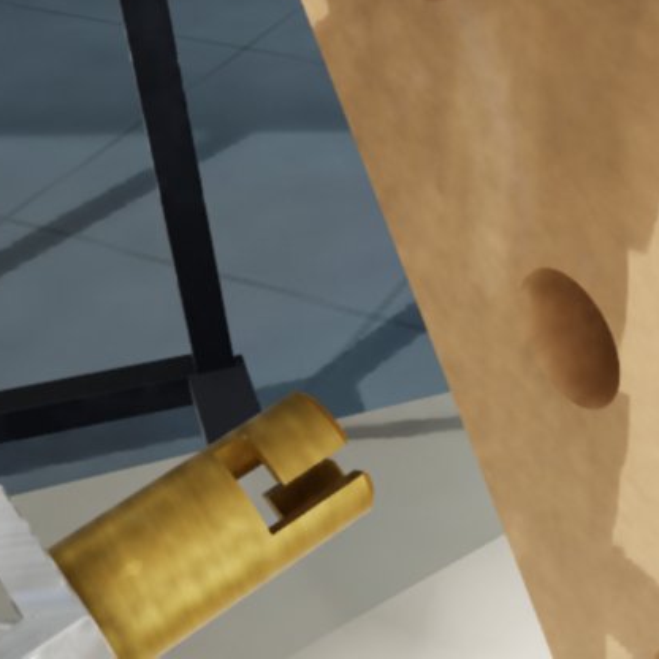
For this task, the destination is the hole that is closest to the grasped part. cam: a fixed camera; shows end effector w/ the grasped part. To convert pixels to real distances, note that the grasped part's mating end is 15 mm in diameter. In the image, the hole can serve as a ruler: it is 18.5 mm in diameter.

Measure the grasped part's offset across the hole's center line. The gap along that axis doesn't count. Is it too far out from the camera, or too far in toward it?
Too far in toward the camera, 2.1 mm.
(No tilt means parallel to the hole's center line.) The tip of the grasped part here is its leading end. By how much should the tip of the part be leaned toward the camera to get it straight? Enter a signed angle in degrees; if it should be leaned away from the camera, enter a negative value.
-8°
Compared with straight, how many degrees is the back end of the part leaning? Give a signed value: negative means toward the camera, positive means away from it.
+8°
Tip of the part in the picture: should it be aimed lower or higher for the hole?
lower
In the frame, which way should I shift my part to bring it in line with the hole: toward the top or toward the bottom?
bottom
